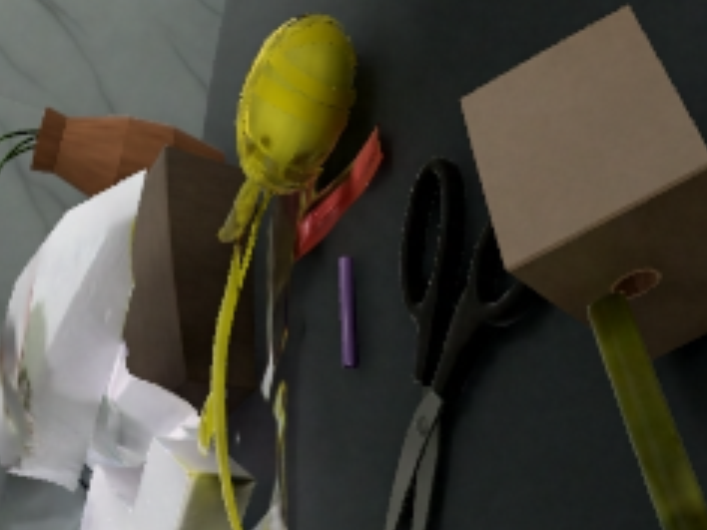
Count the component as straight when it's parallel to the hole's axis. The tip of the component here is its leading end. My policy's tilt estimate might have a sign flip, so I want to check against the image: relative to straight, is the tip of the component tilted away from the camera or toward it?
The tip is tilted away from the camera.
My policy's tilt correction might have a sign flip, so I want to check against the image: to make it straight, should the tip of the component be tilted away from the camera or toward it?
The tip should be tilted toward the camera.
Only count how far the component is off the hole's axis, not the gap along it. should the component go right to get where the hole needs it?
yes
